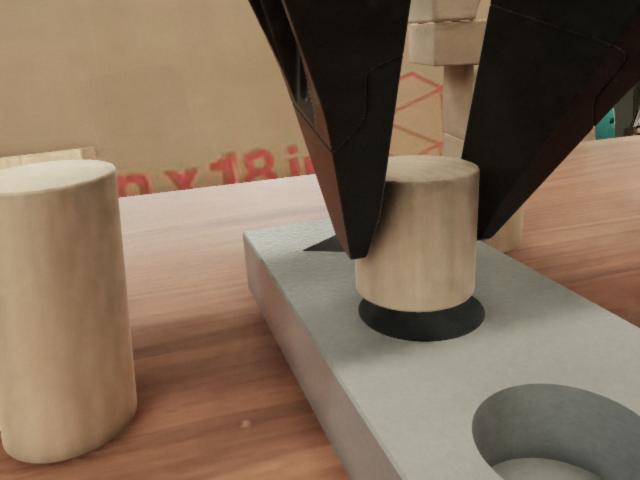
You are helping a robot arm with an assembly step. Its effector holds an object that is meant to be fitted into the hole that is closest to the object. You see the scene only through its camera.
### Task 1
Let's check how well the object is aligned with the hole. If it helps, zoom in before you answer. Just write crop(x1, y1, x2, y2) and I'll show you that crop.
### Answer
crop(250, 140, 540, 430)
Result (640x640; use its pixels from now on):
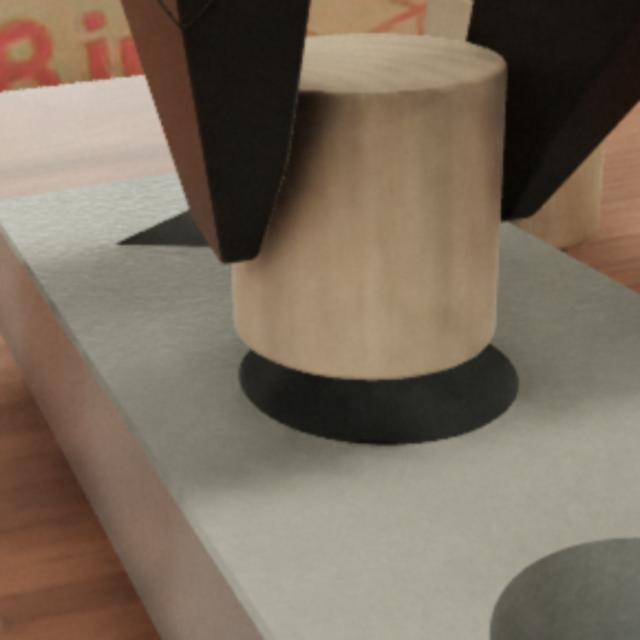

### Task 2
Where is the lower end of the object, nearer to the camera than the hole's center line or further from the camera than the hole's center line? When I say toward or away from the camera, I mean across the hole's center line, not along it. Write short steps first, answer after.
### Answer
Leading end at [362, 322], hole at [375, 372]
Gap along the axis ≈ 5.1 mm
Pushed straight in, it lands at [361, 363]
Its miss has a component of 8.5 px further from the camera
Scale that way ≈ 4.15 px/mm
Offset = 8.5 / 4.15 = 2.0 mm
Answer: further

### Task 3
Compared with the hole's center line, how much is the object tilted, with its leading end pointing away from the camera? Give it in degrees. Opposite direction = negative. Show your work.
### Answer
Leading end at [362, 322]
20 mm back along its center line: [364, 151]
If it were straight, that would be at [363, 152]
The difference has a component of 0.9 px further from the camera
At about 2.87 px/mm, that's 0.9 / 2.87 = 0.3 mm
Its top leans asin(0.3 / 20) = 1° that way, so its leading end points nearer to the camera
Answer: -1

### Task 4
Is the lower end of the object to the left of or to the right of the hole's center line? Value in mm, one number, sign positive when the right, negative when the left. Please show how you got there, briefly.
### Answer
Leading end at [362, 322], hole at [375, 372]
Gap along the axis ≈ 5.1 mm
Pushed straight in, it lands at [361, 363]
Its miss has a component of 14.1 px to the left
Scale that way ≈ 9.01 px/mm
Offset = 14.1 / 9.01 = 1.6 mm
Answer: -1.6
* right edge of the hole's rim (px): [518, 377]
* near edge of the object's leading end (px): [360, 382]
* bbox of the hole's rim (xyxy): [238, 313, 518, 445]
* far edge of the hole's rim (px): [375, 313]
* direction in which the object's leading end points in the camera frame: [0.04, 0.94, 0.34]
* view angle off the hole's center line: 62°
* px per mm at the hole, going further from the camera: 4.2
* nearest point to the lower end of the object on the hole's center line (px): [376, 331]
